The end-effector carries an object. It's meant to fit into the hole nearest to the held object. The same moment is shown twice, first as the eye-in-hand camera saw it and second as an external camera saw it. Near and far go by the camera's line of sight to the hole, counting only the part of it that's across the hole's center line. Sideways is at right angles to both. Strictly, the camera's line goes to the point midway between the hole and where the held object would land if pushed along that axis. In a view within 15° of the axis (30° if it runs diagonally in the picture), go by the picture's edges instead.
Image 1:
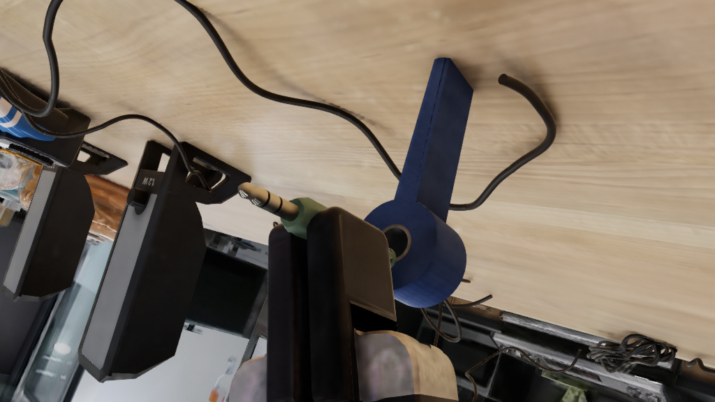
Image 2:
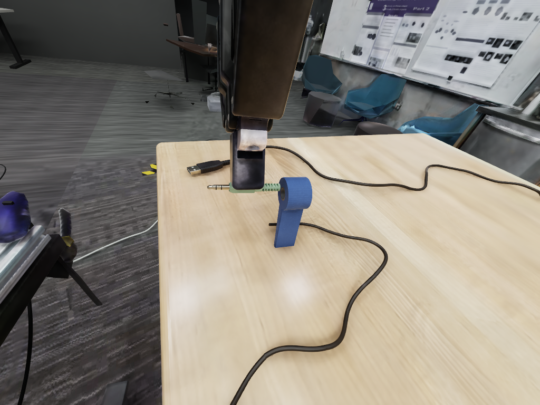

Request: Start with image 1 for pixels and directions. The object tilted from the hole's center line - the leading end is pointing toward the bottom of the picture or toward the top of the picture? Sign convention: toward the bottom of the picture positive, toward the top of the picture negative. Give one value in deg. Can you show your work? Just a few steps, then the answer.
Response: Leading end at (386, 259)
50 mm back along its center line: (244, 189)
If it were straight, that would be at (250, 178)
The difference has a component of 12.3 px toward the bottom of the picture
At about 5.57 px/mm, that's 12.3 / 5.57 = 2.2 mm
Its rear end leans asin(2.2 / 50) = 3° that way, so its leading end points toward the top of the picture
Final answer: -3

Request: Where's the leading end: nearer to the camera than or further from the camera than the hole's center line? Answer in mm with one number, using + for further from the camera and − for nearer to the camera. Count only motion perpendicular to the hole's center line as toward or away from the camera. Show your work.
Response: Image 1: leading end at (386, 259), hole at (393, 243)
Image 2: leading end at (279, 187), hole at (282, 193)
Let g be the gap along the axis, d the offset away from image 1's camera, and s the offset downward in image 1
s ≈ 4.3 mm
In image 1 it looks -0.7 mm out along the axis: 0.57 g + 0.82 d - 0.02 s = -0.7
In image 2 it looks 2.5 mm out along the axis: 0.95 g - 0.2 d - 0.26 s = 2.5
Solving: g = 3.2 mm, d = -3.0 mm
Final answer: -3.0

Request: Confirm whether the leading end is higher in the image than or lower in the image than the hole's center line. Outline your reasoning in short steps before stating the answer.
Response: Leading end at (386, 259), hole at (393, 243)
Gap along the axis ≈ 3.2 mm
Pushed straight in, it lands at (392, 262)
Its miss has a component of 17.1 px toward the bottom of the picture
Scale that way ≈ 3.97 px/mm
Offset = 17.1 / 3.97 = 4.3 mm
Final answer: lower
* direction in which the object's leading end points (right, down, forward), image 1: [0.55, 0.33, 0.77]
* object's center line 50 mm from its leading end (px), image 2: (208, 187)
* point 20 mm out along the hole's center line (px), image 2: (256, 194)
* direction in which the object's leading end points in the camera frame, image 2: [0.95, -0.02, 0.30]
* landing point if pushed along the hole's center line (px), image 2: (283, 187)

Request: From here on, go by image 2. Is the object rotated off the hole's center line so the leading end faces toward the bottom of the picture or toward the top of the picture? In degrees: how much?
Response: down, 2°

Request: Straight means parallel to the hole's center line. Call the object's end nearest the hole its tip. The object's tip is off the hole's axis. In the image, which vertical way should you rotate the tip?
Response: Up
